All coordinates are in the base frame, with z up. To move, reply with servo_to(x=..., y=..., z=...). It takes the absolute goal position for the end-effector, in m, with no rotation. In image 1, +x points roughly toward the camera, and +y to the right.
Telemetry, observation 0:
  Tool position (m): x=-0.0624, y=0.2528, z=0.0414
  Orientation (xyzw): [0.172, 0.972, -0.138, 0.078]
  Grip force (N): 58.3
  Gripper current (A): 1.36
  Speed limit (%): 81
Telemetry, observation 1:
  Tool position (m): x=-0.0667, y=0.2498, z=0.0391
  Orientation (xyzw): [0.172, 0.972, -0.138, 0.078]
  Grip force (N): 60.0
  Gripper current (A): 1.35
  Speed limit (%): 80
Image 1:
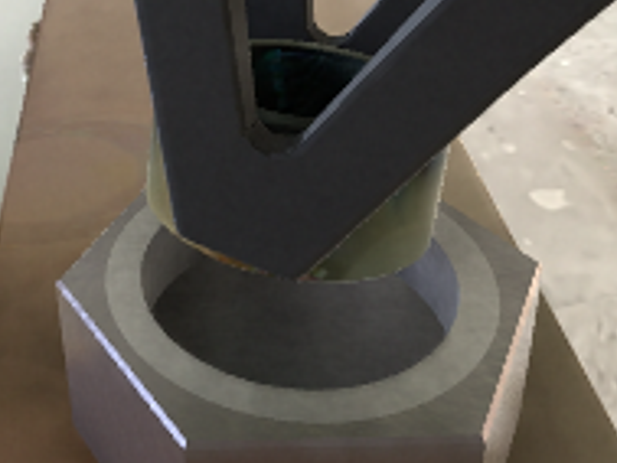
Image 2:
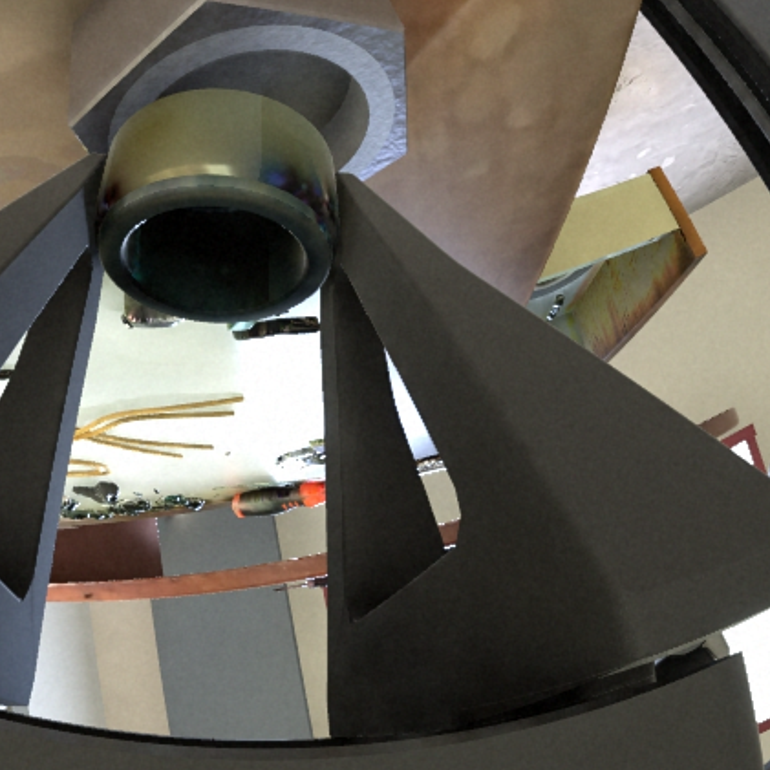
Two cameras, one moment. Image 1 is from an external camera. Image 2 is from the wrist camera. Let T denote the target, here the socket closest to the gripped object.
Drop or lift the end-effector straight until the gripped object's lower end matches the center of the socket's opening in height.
servo_to(x=-0.0667, y=0.2498, z=0.0348)
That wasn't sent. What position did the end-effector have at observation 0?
x=-0.0624, y=0.2528, z=0.0414
